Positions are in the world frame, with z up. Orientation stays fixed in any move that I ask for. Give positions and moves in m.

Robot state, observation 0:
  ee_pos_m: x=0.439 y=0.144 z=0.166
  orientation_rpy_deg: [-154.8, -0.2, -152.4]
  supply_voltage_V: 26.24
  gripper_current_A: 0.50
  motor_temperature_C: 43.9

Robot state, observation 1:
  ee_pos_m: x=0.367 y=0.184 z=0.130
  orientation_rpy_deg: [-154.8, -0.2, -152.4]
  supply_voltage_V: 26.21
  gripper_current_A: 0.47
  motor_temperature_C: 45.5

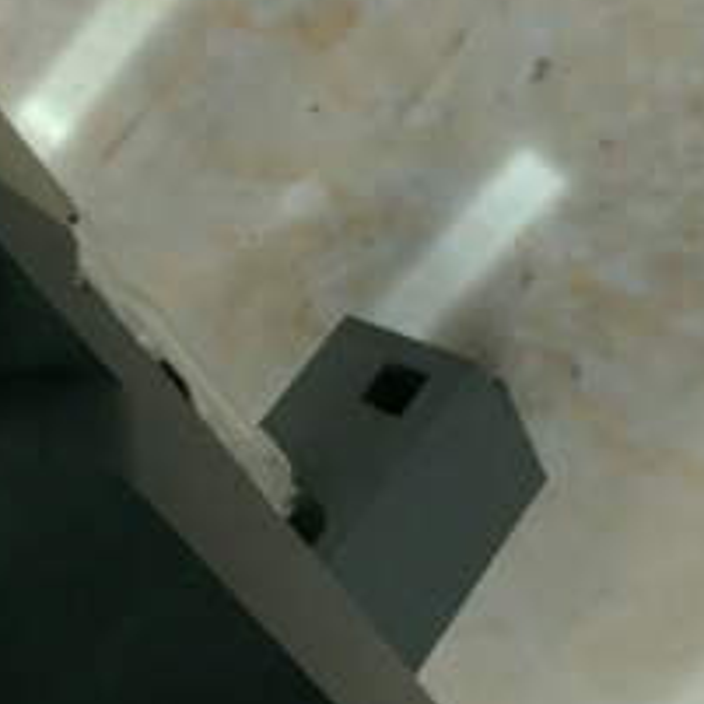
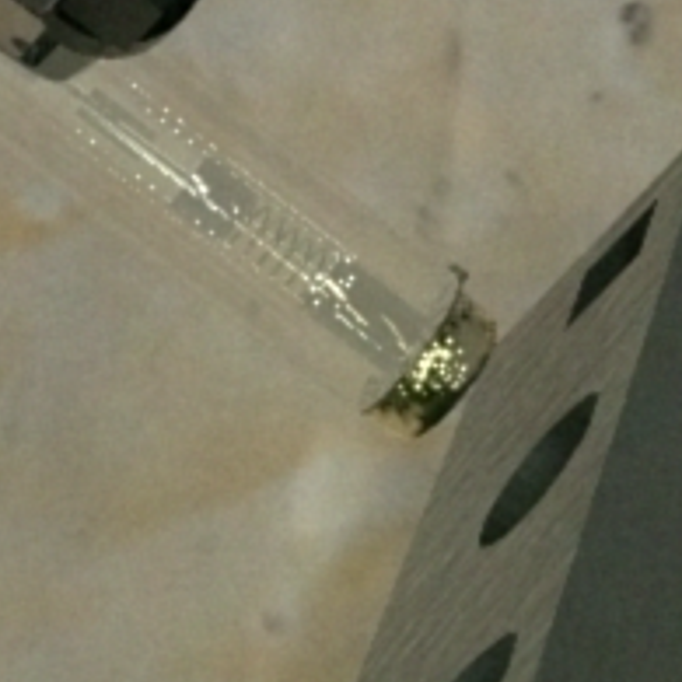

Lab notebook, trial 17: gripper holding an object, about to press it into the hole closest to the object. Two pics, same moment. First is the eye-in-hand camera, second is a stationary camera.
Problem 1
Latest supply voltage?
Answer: 26.21 V
